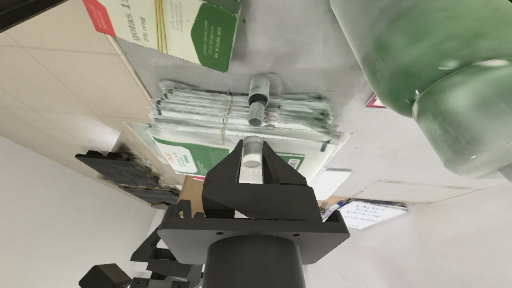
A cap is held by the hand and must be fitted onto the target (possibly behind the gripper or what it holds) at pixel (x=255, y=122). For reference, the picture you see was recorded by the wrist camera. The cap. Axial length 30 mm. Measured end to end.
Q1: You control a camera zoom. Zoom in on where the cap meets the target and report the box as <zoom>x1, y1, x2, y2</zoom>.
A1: <zoom>210, 100, 310, 200</zoom>
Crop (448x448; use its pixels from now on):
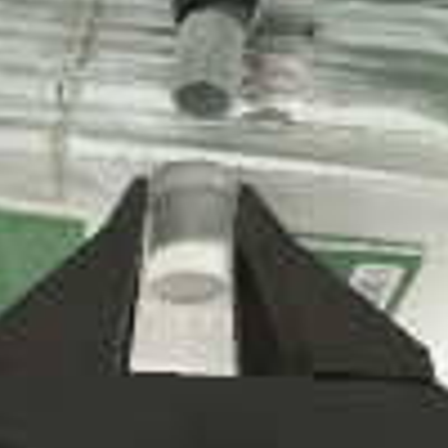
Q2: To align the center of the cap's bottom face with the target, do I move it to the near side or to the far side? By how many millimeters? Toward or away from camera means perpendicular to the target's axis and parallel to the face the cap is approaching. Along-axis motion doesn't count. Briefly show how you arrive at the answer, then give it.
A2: Leading end at [194, 181], target at [203, 99]
Gap along the axis ≈ 18.6 mm
Pushed straight on, it lands at [200, 123]
Its miss has a component of 24.6 px to the far side
Scale that way ≈ 2.55 px/mm
Offset = 24.6 / 2.55 = 9.6 mm
=> 9.6 mm to the near side
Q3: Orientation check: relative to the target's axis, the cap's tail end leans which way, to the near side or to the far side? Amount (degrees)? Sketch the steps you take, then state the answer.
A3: If it were straight, the cap would be seen about 55° from end-on
It's seen about 55° from end-on
Its tail end leans 55 - 55 = 0°
=> 0°
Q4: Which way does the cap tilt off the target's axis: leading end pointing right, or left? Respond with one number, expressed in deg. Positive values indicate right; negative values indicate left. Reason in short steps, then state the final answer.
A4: Leading end at [194, 181]
20 mm back along its center line: [189, 252]
If it were straight, that would be at [186, 251]
The difference has a component of 3.1 px right
At about 4.31 px/mm, that's 3.1 / 4.31 = 0.7 mm
Its tail end leans asin(0.7 / 20) = 2° that way, so its leading end points left
=> -2
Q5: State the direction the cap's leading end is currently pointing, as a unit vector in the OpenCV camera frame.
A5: [0.04, -0.83, 0.55]
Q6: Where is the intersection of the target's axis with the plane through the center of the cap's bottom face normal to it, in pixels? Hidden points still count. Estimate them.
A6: [196, 158]
